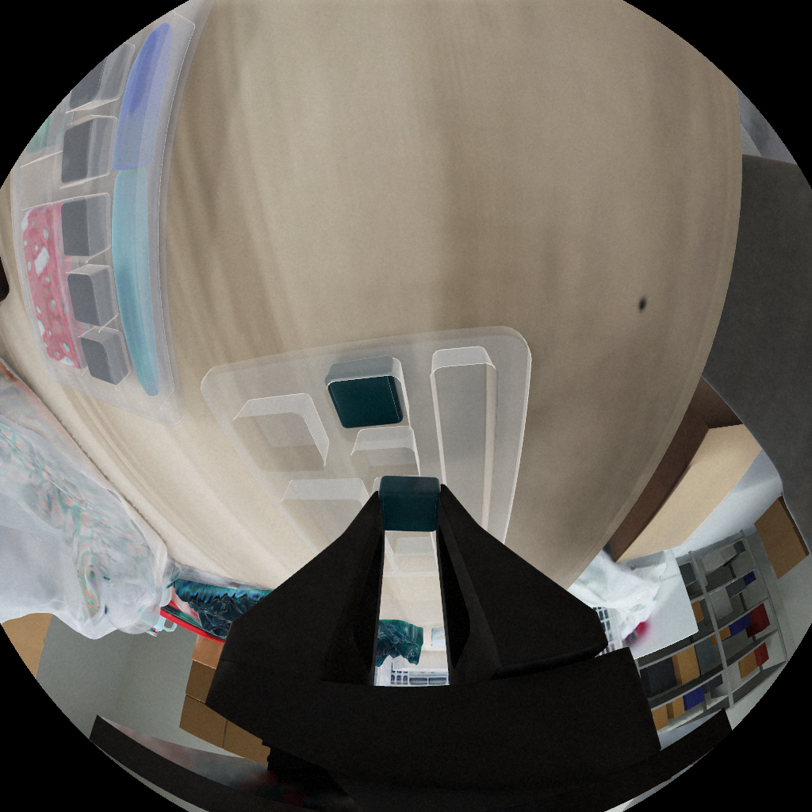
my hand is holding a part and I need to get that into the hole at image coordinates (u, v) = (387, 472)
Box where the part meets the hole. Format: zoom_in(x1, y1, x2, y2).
zoom_in(310, 410, 480, 580)
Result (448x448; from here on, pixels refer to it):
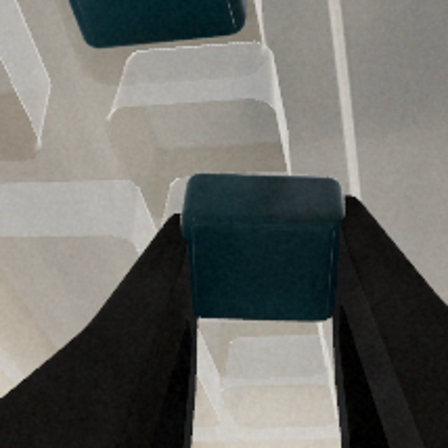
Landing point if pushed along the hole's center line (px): [264, 204]
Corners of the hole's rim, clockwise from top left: [99, 110], [275, 98], [296, 210], [143, 218]
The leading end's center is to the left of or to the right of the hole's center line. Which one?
Right
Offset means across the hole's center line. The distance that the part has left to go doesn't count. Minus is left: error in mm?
8.7 mm
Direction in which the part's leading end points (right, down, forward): [0.04, -0.46, 0.89]
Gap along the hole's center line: 3.5 mm
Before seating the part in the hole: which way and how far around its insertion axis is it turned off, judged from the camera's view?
clockwise 8.8°
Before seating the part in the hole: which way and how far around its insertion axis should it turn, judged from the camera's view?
counterclockwise 8.8°
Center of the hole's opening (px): [203, 164]
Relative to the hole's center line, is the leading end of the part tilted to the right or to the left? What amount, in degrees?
0.4° right
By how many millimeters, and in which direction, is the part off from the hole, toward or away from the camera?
7.9 mm away from the camera
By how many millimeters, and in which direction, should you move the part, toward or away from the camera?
7.9 mm toward the camera
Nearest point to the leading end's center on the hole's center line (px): [200, 184]
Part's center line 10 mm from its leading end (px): [261, 277]
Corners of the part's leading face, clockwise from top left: [187, 165], [342, 170], [331, 275], [192, 271]
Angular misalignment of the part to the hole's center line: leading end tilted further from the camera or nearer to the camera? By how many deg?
11.1° further
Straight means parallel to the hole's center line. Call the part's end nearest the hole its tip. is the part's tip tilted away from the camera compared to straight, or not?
yes
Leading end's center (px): [263, 224]
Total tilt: 11.1°
